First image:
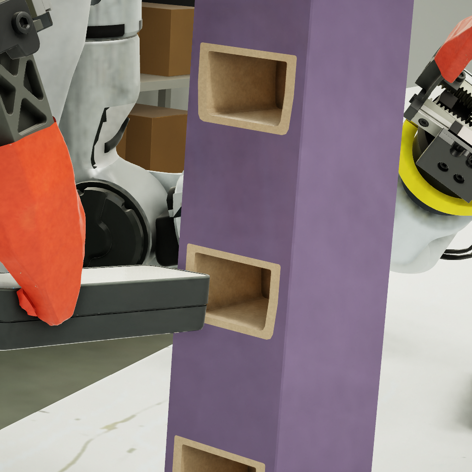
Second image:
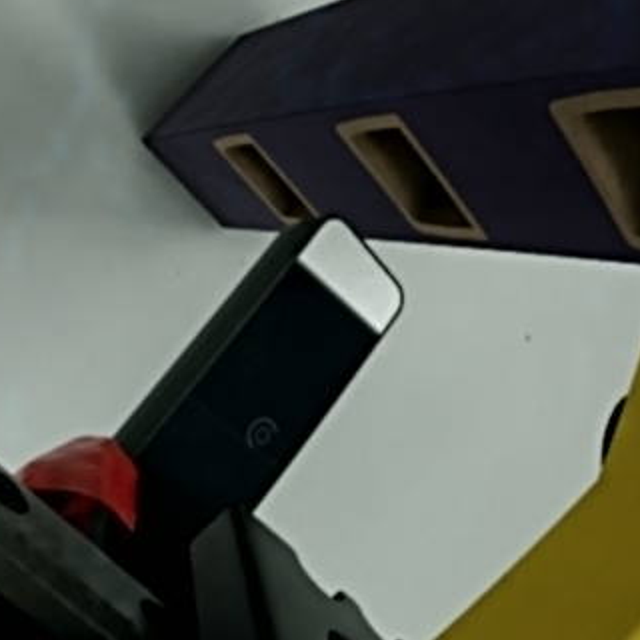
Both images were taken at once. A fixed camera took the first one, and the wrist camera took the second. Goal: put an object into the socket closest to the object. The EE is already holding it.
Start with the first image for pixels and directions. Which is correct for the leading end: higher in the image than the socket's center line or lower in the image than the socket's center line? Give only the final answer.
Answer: higher

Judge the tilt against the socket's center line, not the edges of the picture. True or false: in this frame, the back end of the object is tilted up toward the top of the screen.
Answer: True

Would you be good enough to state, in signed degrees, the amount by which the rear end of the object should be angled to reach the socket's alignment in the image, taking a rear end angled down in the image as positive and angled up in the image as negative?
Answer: +5°

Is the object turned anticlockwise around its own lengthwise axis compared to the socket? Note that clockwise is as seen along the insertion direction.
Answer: yes

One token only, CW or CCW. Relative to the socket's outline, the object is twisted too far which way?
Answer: CCW

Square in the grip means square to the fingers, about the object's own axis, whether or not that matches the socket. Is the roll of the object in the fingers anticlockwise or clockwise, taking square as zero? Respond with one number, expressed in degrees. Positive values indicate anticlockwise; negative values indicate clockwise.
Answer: -10

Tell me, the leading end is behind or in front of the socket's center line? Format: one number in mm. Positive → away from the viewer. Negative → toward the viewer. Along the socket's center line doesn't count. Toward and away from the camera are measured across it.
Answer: 0.5

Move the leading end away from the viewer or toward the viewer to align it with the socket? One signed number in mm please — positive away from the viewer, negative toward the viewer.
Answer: -0.5
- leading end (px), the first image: (180, 296)
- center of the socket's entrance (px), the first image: (230, 291)
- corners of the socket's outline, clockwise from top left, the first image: (195, 251), (271, 269), (266, 332), (191, 312)
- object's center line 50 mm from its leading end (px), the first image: (66, 305)
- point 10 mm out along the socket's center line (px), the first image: (210, 296)
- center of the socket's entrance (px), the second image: (409, 180)
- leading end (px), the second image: (351, 253)
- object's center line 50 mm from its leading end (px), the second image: (209, 436)
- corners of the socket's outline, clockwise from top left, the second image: (344, 132), (398, 127), (474, 229), (418, 225)
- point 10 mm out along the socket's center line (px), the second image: (385, 211)
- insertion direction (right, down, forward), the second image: [0.64, -0.74, 0.18]
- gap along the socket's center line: 23.7 mm
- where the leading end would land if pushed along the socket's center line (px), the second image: (411, 176)
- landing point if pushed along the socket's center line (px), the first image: (227, 285)

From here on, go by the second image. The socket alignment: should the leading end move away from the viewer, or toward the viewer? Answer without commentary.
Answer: away

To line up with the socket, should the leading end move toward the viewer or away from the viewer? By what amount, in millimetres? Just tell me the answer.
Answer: away, 2.1 mm
